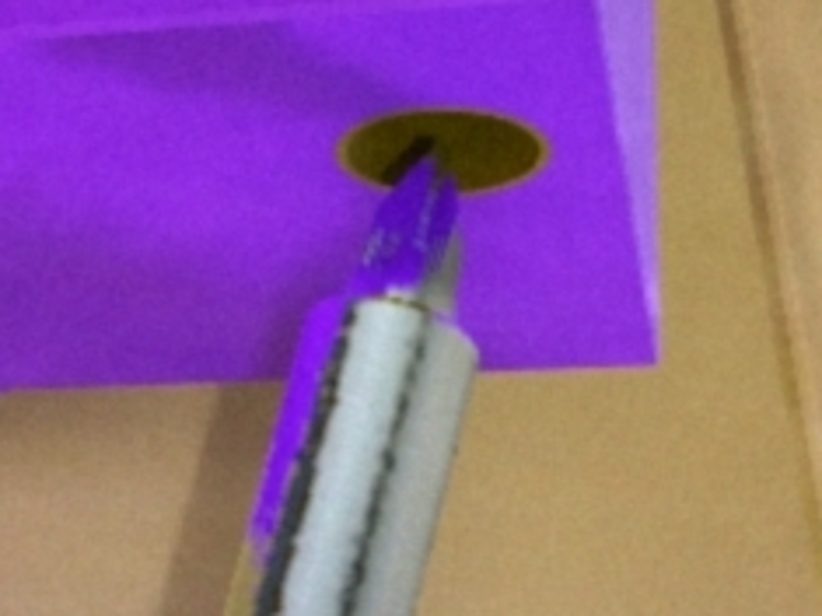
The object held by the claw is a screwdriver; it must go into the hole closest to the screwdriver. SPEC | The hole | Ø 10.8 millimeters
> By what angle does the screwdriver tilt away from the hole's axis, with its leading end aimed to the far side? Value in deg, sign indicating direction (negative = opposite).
4
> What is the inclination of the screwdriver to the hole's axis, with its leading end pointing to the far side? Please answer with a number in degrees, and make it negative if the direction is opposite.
4
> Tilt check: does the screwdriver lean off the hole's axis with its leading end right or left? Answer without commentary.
right
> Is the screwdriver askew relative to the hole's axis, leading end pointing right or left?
right
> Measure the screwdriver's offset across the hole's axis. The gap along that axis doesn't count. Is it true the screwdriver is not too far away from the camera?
Yes
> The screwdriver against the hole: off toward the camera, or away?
toward the camera
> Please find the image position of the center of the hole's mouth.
[442, 153]
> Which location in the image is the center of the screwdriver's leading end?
[442, 150]
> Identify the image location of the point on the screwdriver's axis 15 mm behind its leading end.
[377, 398]
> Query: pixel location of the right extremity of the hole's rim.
[540, 153]
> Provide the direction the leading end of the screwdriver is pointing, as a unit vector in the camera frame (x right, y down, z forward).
[0.26, -0.91, 0.33]
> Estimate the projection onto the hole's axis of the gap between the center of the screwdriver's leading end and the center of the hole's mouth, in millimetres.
1 mm
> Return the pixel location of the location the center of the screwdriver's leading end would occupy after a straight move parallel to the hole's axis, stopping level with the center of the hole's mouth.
[443, 127]
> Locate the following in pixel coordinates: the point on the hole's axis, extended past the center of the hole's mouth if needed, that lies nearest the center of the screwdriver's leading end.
[441, 175]
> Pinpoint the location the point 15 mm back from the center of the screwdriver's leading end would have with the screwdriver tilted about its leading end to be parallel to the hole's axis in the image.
[439, 412]
